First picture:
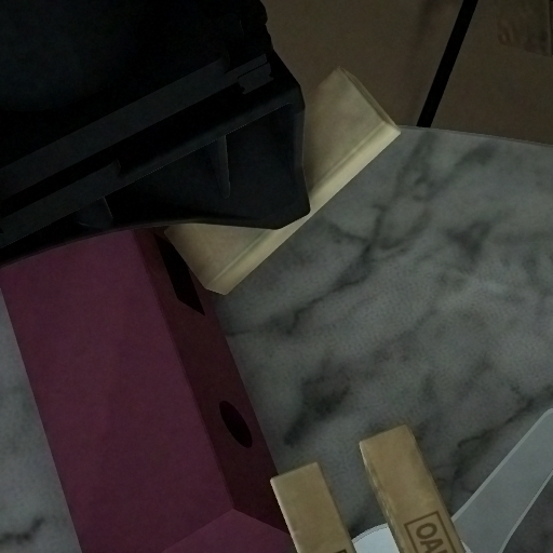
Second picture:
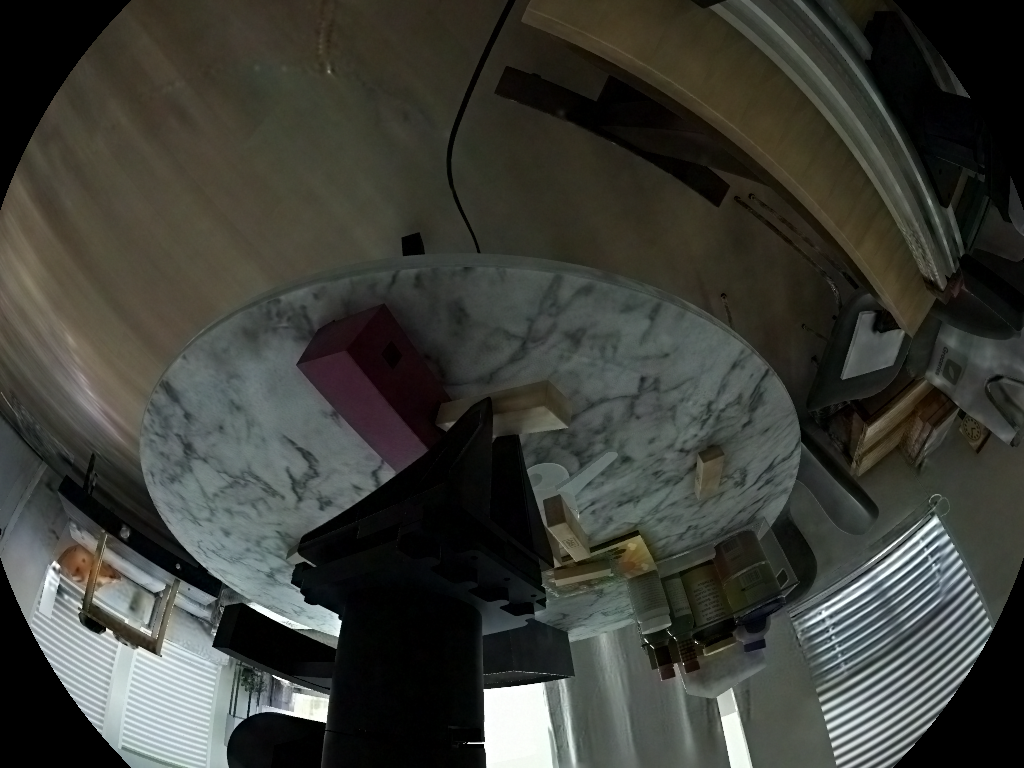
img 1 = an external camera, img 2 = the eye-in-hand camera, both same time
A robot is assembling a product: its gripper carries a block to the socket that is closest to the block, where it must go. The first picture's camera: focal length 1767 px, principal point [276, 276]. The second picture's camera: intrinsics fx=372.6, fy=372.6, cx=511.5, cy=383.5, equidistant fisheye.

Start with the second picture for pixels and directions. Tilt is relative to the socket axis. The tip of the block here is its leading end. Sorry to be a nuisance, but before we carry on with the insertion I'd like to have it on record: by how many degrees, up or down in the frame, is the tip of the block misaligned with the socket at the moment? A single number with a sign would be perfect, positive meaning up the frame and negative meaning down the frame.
-4°
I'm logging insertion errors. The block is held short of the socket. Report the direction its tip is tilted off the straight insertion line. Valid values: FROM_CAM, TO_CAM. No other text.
FROM_CAM
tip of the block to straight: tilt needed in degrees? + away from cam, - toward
-9°
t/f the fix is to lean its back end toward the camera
false
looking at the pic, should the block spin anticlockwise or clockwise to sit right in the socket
clockwise
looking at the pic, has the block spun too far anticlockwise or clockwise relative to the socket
anticlockwise
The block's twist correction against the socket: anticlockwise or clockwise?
The twist correction is clockwise.
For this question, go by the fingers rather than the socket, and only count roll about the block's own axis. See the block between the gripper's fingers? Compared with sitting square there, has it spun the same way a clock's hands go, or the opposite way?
It has spun the opposite way to a clock's hands, by 14°.
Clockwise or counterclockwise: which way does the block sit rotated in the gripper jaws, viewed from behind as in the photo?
Counterclockwise
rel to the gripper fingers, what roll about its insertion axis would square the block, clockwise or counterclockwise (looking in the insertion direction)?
clockwise
